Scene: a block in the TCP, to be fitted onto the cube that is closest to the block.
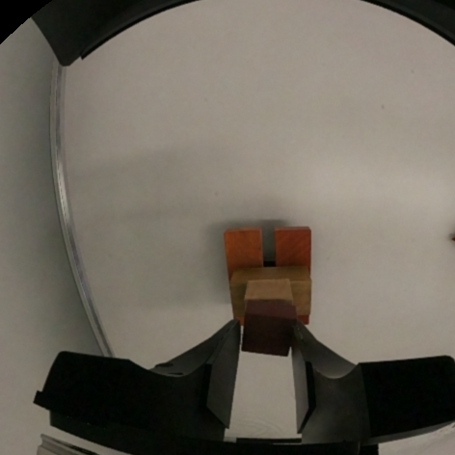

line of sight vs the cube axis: 33 deg

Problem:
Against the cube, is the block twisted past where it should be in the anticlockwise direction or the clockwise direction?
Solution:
clockwise

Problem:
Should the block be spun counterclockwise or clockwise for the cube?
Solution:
Counterclockwise
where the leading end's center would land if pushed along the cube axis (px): [268, 319]
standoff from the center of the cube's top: 2.4 mm
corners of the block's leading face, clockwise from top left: [247, 298], [296, 305], [287, 342], [243, 336]
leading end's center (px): [268, 321]

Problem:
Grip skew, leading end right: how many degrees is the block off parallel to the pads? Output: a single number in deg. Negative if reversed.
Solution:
0

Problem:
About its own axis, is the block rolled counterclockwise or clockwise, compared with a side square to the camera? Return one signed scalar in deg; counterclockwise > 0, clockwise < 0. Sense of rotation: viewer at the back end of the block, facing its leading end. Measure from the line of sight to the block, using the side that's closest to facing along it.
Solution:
-6
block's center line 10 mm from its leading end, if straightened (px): [268, 331]
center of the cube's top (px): [269, 319]

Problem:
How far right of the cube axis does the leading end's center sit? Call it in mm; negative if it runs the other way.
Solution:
-0.6
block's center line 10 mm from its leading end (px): [268, 331]
